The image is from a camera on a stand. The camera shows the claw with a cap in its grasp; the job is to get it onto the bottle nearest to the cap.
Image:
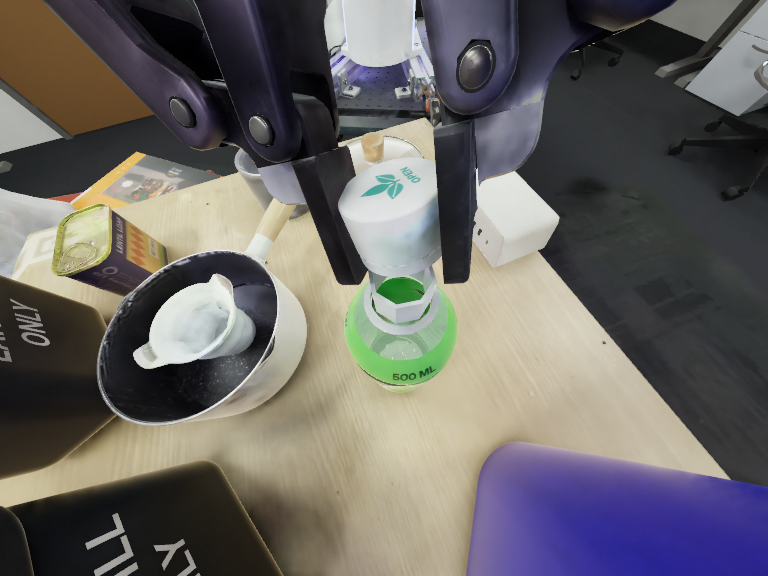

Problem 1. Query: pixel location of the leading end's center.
(403, 243)
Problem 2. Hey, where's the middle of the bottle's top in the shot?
(401, 276)
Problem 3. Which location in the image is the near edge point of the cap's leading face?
(399, 277)
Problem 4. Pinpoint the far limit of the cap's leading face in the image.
(405, 215)
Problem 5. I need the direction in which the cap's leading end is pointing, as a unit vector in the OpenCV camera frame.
[0.26, 0.60, 0.76]
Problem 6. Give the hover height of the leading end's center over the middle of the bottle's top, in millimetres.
8 mm
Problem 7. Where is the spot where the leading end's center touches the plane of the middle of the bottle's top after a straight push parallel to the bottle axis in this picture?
(402, 256)
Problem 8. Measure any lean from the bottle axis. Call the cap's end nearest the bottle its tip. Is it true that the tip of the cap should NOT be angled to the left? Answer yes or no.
no
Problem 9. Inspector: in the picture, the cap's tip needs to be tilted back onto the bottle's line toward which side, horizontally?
Left
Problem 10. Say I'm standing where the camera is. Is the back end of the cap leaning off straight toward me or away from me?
Away
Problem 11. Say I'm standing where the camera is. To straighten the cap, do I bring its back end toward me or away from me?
Toward
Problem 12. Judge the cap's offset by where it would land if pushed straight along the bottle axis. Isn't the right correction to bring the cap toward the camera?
Yes
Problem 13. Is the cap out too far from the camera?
Yes
